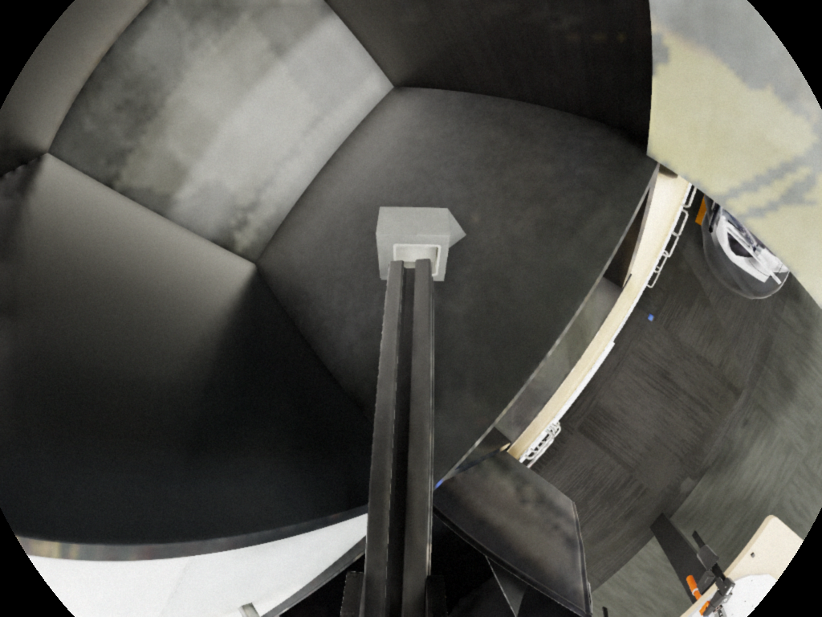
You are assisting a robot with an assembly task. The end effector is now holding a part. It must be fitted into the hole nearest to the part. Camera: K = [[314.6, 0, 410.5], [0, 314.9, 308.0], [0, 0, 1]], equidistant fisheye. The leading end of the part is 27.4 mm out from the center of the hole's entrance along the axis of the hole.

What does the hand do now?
Turn the part 8 deg clockwise, as seen from its tail end. Shift the part 2.8 mm right and 17.6 mm to the far side. Then push it straight in.
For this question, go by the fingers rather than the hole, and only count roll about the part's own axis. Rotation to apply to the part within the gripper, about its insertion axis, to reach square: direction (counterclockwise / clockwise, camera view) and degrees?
clockwise, 9°
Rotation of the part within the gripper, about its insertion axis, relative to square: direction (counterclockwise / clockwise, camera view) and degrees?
counterclockwise, 9°
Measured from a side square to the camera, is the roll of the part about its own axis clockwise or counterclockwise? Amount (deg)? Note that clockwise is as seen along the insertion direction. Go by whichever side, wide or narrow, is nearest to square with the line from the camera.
counterclockwise, 9 deg
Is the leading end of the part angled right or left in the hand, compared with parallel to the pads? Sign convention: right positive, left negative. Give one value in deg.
1
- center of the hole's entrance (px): [416, 260]
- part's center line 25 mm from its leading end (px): [410, 306]
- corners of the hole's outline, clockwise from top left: [395, 245], [438, 246], [435, 274], [396, 273]
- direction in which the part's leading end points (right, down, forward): [0.03, -0.82, 0.57]
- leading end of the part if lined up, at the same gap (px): [416, 290]
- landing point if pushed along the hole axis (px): [412, 242]
